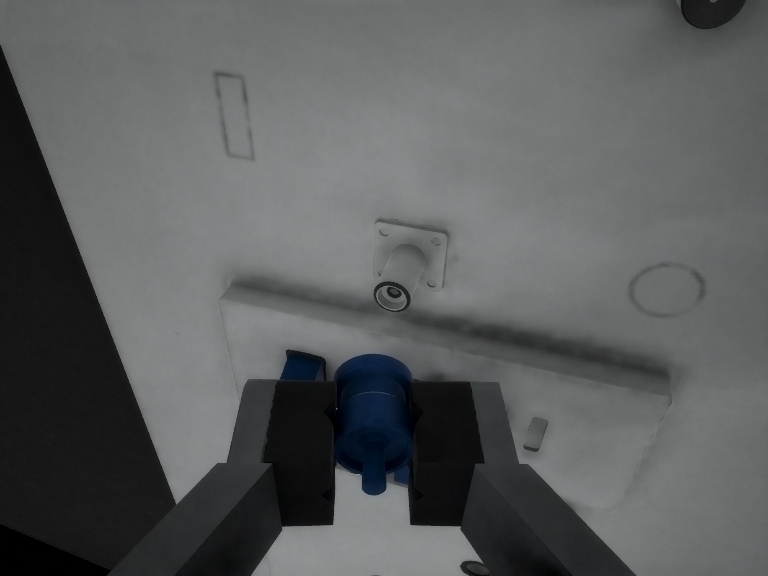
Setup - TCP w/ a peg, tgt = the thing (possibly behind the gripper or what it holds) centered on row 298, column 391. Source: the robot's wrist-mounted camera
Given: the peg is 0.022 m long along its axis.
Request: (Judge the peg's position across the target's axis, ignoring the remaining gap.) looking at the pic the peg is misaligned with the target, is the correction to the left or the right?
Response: to the left

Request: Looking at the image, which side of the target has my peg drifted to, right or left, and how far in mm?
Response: Right, 3.0 mm

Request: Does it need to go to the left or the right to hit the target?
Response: left

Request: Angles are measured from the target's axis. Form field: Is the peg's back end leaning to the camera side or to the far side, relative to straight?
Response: The back end leans 9° to the camera side.

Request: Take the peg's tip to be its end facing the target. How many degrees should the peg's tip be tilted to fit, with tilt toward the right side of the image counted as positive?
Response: 15°

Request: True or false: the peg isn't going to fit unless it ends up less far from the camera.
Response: False

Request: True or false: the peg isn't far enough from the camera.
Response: True
